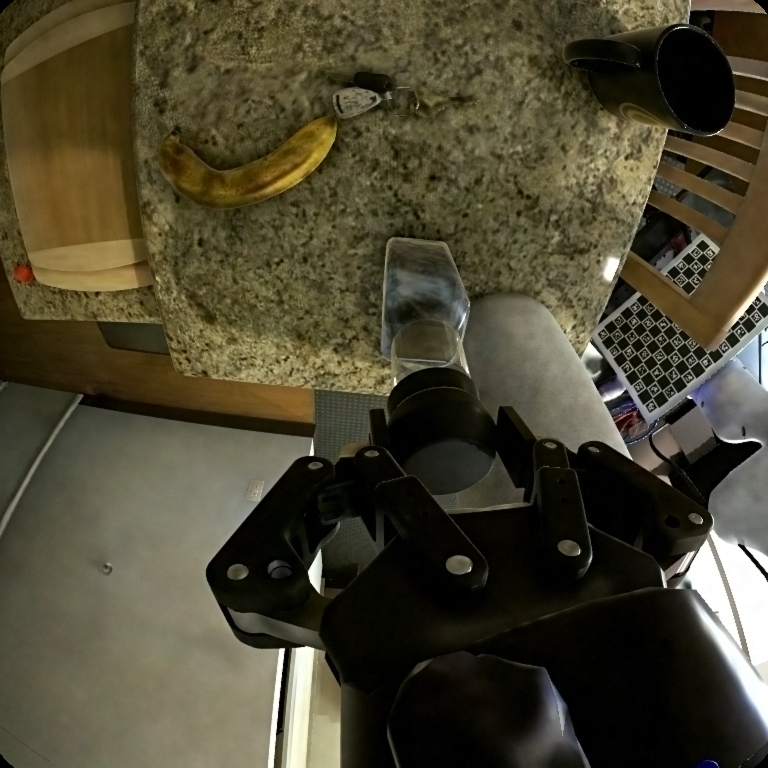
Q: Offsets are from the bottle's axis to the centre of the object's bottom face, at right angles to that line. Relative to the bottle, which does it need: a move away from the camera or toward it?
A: away
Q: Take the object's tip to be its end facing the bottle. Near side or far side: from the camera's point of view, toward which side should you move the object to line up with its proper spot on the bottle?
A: Far side
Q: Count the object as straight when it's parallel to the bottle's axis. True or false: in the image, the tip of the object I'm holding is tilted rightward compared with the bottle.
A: False
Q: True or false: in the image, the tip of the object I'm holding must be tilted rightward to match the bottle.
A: True
